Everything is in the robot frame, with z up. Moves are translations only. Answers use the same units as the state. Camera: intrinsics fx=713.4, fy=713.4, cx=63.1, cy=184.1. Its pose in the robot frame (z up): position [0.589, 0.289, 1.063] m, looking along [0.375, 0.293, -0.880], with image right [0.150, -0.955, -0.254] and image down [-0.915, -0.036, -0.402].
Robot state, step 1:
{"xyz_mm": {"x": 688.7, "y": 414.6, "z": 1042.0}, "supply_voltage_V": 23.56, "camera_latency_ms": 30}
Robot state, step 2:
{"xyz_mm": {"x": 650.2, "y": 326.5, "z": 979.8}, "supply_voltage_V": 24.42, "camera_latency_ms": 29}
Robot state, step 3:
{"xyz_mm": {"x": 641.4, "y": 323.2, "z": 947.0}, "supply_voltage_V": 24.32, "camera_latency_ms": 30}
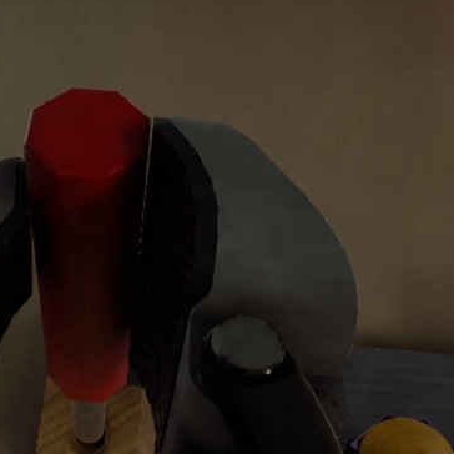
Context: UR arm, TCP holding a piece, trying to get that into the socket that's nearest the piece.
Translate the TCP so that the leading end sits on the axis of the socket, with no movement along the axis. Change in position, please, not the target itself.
{"x": -0.5, "y": 3.6, "z": 0.0}
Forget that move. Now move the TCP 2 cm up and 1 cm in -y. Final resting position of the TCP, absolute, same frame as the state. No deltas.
{"x": 641.4, "y": 313.2, "z": 967.0}
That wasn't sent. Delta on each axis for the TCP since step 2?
{"x": -8.8, "y": -3.3, "z": -32.8}
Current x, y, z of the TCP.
{"x": 641.4, "y": 323.2, "z": 947.0}
